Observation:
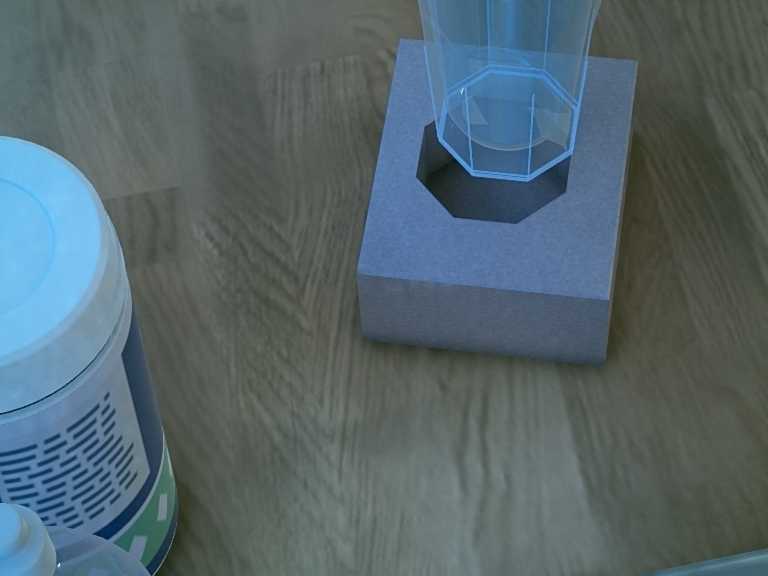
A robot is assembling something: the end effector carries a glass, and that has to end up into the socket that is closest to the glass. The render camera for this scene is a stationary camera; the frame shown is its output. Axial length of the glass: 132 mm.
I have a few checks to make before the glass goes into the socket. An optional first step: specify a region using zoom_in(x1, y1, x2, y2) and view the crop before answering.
zoom_in(310, 0, 710, 400)
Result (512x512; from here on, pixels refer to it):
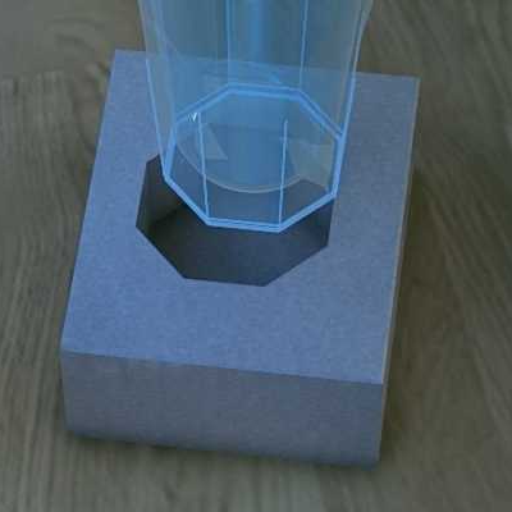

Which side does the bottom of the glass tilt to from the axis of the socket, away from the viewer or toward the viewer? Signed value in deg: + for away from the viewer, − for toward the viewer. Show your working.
If it were straight, the glass would be seen about 36° from end-on
It's seen about 37° from end-on
Its tail end leans 37 - 36 = 1° away from the viewer, so its bottom points toward the viewer
Final answer: -1

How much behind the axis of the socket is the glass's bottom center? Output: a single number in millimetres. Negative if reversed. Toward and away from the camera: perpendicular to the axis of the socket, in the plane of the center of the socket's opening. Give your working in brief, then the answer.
Bottom at (254, 161), socket at (236, 203)
Gap along the axis ≈ 3.0 mm
Pushed straight in, it lands at (254, 166)
Its miss has a component of 36.6 px away from the viewer
Scale that way ≈ 2.43 px/mm
Offset = 36.6 / 2.43 = 15.1 mm
Final answer: +15.1
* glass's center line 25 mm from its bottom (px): (254, 115)
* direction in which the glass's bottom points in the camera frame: [0.03, 0.55, 0.83]
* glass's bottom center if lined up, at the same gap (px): (236, 198)
